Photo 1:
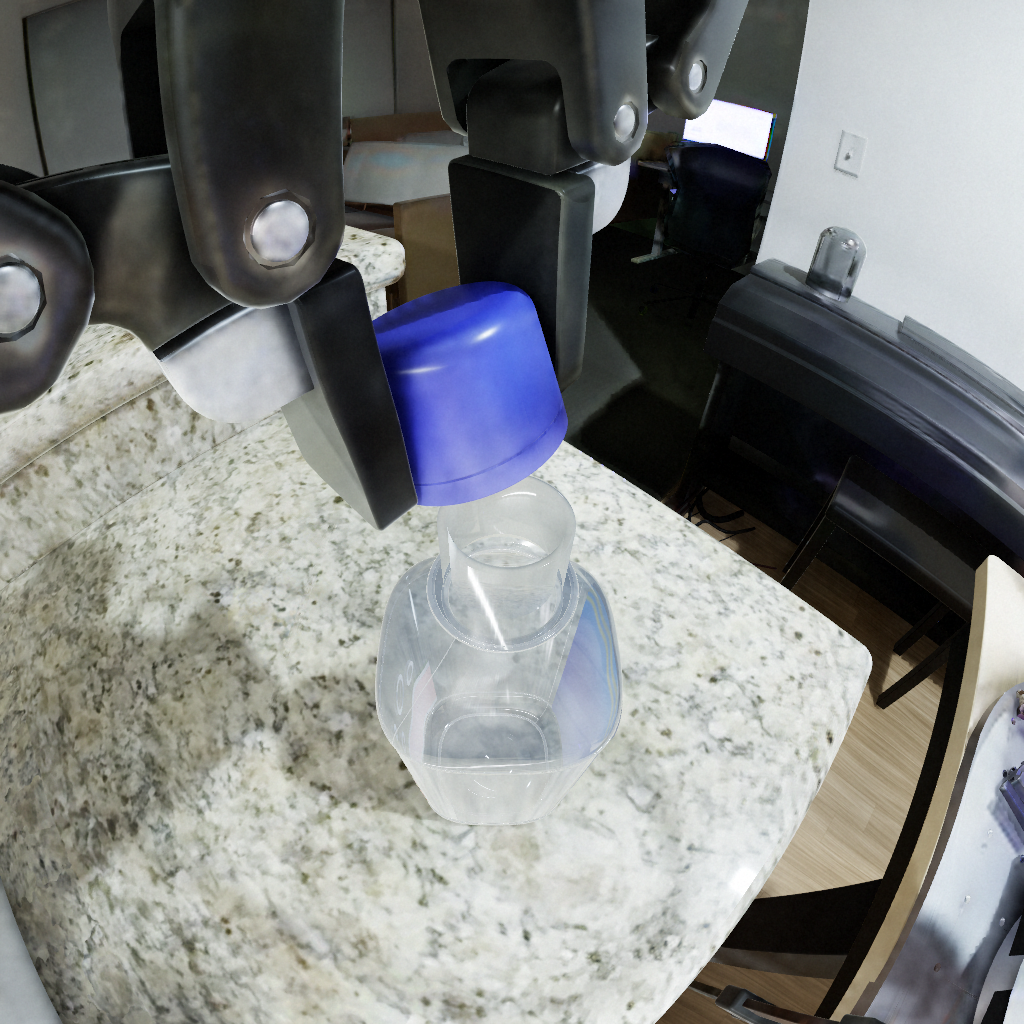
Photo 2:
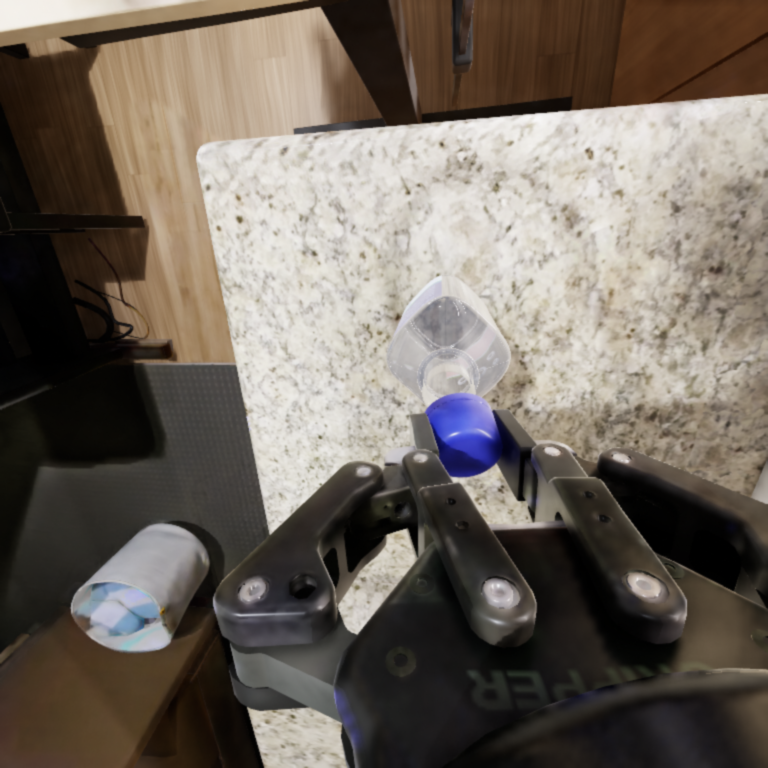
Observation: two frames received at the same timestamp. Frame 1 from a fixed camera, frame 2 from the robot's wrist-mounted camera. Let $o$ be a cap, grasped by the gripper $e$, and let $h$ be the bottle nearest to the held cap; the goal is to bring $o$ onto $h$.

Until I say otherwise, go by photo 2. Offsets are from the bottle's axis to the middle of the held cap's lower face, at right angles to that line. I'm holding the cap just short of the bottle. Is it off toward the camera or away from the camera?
It's off away from the camera.
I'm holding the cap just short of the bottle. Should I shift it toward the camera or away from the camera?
I should shift it toward the camera.
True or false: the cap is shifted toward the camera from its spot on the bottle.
False
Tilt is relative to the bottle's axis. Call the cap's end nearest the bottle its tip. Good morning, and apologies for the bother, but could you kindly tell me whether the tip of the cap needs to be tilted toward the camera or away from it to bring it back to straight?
Away
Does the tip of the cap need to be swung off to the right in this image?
Yes.
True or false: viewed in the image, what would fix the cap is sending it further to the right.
False
